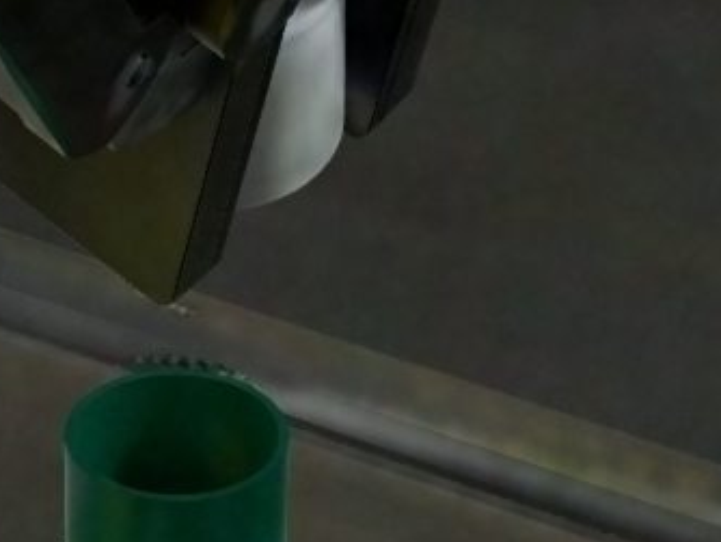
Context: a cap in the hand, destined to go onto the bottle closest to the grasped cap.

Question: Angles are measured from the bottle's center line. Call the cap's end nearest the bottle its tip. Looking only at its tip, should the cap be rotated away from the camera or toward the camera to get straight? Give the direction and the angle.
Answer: Toward the camera, 12°

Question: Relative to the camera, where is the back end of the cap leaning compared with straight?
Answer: Toward the camera

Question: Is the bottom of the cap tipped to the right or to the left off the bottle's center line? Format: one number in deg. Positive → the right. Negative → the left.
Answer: 1

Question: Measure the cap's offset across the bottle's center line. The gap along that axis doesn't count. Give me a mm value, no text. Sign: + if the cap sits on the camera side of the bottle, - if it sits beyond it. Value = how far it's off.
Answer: -1.7

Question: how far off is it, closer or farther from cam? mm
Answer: farther, 1.7 mm
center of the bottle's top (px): [176, 433]
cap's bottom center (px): [210, 118]
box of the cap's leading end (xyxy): [77, 27, 343, 214]
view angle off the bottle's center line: 54°
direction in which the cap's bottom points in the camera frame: [0.01, 0.65, 0.76]
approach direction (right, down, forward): [-0.02, 0.80, 0.60]
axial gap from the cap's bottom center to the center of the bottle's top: 3.21 cm
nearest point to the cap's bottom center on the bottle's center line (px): [179, 129]
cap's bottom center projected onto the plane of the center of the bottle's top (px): [206, 422]
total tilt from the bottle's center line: 12°
